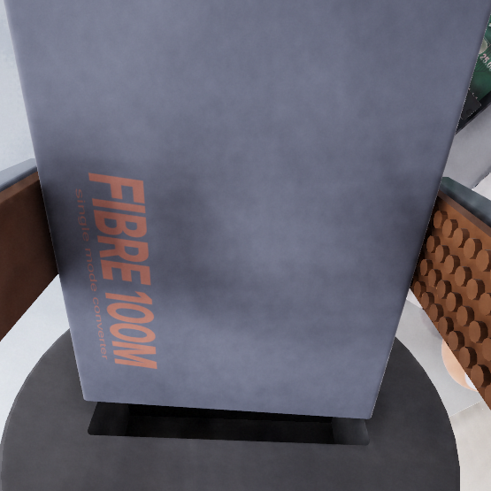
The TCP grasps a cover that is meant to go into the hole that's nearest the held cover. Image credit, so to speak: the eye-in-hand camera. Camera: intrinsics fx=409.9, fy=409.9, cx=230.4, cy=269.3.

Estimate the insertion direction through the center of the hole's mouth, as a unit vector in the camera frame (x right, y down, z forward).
[-0.01, 0.82, 0.58]

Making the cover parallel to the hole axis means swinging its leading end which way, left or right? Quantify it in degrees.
Right, 1 deg

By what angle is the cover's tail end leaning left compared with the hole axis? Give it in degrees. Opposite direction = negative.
-1

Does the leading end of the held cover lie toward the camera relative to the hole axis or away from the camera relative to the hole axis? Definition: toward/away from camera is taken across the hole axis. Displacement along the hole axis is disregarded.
Toward

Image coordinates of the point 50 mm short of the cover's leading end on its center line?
(236, 194)

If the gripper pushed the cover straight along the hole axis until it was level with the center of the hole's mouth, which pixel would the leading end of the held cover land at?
(228, 400)

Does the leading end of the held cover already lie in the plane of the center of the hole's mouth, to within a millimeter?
No

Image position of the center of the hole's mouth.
(229, 392)

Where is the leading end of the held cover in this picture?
(228, 371)

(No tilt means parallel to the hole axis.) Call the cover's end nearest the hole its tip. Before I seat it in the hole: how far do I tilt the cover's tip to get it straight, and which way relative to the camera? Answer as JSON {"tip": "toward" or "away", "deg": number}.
{"tip": "away", "deg": 5}

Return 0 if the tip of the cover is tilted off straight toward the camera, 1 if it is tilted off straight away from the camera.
0

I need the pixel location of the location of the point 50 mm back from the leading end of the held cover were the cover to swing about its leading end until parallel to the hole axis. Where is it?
(231, 203)

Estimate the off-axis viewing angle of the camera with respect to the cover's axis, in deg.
46 deg

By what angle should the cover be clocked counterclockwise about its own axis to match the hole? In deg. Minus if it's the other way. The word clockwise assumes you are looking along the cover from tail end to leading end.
1

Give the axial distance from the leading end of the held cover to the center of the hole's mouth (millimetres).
12.6 mm
